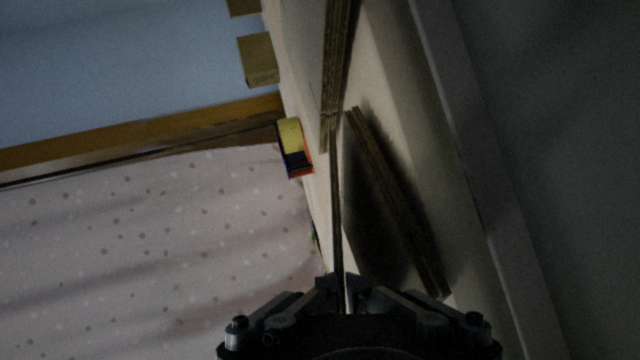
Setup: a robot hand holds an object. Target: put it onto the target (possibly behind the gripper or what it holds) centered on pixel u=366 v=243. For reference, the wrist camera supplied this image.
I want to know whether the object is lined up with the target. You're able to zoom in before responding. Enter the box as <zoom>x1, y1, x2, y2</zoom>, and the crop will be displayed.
<zoom>200, 0, 560, 360</zoom>
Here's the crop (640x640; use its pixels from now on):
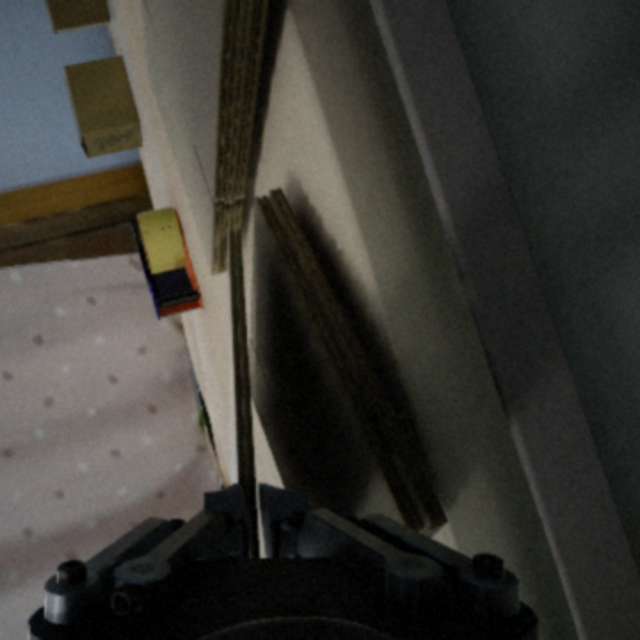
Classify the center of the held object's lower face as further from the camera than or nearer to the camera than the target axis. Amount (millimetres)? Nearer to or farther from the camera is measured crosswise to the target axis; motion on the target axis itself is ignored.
Can't tell exactly from this view: probably between 18.0 mm nearer and 2.0 mm further. I'd look again from closer, or from another side.
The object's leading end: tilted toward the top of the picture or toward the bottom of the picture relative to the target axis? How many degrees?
Down, 14 deg
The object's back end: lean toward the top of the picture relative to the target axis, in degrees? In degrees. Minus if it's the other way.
+14
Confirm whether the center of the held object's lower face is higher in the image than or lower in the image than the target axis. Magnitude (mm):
Lower, 17.9 mm
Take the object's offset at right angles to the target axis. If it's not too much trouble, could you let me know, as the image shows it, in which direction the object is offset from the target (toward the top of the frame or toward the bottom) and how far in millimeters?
Toward the bottom of the frame, 17.9 mm
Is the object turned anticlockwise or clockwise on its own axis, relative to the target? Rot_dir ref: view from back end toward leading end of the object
Anticlockwise
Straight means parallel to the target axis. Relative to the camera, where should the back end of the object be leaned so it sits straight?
Toward the camera
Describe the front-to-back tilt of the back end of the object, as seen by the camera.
Leaning away from the camera
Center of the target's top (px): (296, 432)
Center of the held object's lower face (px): (245, 481)
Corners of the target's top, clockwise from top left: (254, 196), (409, 533), (330, 620), (247, 388)
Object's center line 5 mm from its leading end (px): (236, 481)
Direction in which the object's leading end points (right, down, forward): [1.00, -0.02, -0.01]
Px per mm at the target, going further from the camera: 0.4
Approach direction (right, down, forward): [0.96, -0.24, 0.13]
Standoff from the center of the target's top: 37.1 mm
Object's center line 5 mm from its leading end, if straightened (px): (236, 483)
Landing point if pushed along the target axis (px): (309, 462)
